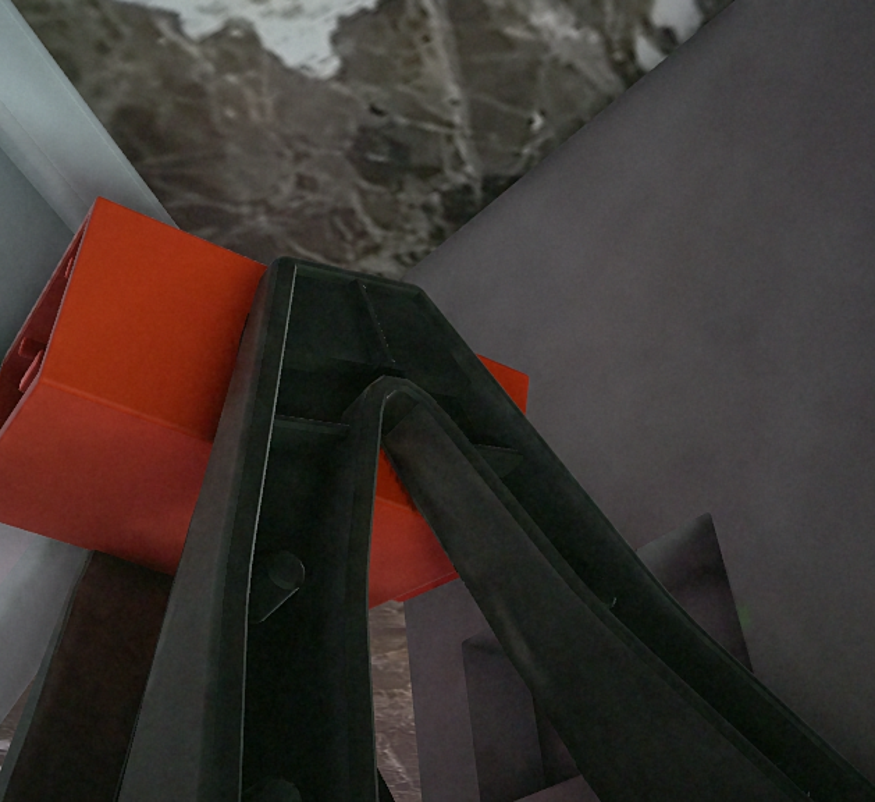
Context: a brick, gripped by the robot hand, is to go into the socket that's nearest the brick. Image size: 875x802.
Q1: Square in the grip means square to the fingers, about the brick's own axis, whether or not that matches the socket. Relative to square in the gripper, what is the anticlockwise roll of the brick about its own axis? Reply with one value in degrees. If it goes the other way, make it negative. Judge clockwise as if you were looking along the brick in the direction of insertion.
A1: -13.7
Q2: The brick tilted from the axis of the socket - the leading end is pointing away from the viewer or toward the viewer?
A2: Toward
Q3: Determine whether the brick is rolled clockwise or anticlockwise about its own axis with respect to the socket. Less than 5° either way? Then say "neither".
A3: Clockwise
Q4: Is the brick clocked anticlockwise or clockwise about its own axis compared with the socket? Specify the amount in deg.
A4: 13.7° clockwise
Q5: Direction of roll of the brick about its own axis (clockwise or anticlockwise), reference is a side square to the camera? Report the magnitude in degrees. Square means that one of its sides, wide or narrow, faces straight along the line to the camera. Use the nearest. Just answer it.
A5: 25.0° anticlockwise
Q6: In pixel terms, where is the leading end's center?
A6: (466, 526)
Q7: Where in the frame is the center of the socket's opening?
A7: (591, 668)
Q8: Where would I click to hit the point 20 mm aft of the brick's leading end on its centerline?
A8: (274, 457)
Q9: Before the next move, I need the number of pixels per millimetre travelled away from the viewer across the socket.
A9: 7.4
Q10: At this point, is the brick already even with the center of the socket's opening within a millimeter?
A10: No
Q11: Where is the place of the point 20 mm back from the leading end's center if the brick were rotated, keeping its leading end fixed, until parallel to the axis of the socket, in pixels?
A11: (295, 461)
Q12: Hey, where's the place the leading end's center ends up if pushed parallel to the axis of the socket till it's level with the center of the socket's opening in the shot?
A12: (617, 583)
